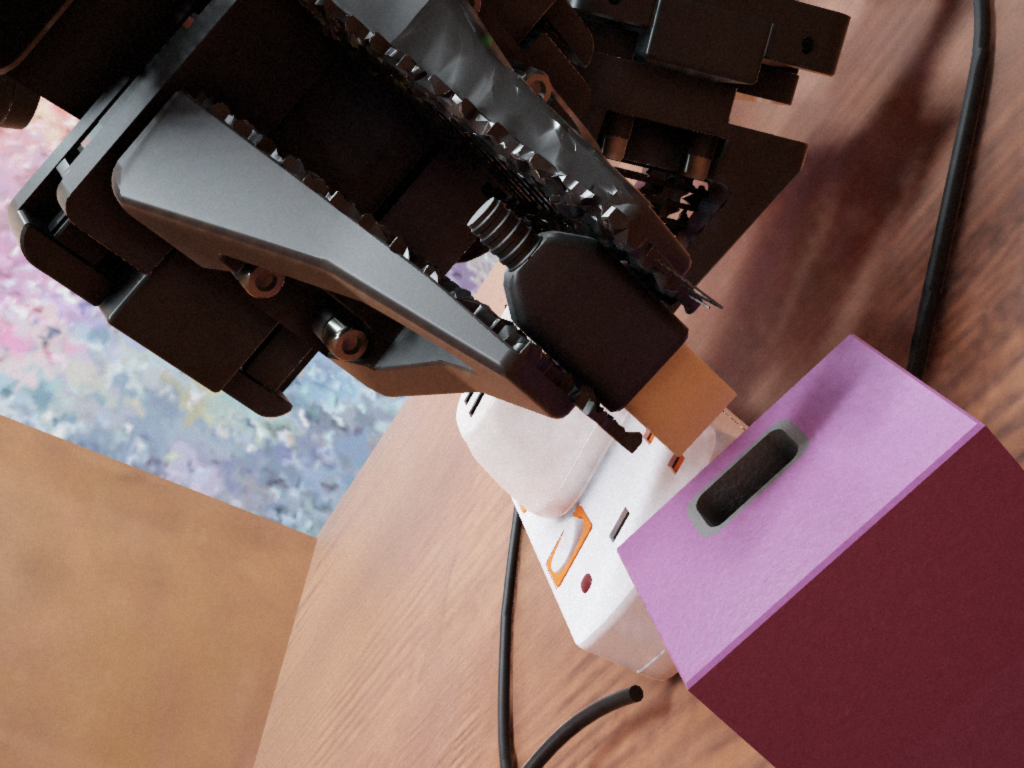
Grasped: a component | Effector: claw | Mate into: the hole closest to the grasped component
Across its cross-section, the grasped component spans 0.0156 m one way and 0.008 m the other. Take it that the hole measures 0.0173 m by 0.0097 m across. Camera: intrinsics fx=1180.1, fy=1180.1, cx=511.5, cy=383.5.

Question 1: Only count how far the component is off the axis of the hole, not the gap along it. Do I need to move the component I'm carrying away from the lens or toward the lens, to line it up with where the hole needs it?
I need to move it away from the lens.
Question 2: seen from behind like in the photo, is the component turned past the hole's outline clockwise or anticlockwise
anticlockwise
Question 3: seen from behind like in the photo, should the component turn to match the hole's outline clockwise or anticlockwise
clockwise
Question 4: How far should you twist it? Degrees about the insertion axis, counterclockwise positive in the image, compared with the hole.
-7
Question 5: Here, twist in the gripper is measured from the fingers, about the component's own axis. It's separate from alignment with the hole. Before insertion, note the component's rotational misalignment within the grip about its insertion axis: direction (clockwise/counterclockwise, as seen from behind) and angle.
Clockwise, 2°
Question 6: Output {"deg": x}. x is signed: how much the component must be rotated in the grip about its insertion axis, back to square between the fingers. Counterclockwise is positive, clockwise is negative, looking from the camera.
{"deg": 2}
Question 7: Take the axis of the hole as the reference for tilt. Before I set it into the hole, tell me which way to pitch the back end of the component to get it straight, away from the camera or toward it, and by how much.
Toward the camera by 5°
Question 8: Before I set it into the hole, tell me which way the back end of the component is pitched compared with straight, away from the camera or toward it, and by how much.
Away from the camera by 5°
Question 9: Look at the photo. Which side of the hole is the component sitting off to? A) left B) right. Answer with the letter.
B
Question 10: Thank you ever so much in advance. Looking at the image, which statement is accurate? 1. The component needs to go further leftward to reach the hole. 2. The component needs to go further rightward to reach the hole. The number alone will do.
1
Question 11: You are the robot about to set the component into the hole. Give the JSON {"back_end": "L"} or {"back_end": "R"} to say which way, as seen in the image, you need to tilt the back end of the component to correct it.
{"back_end": "R"}
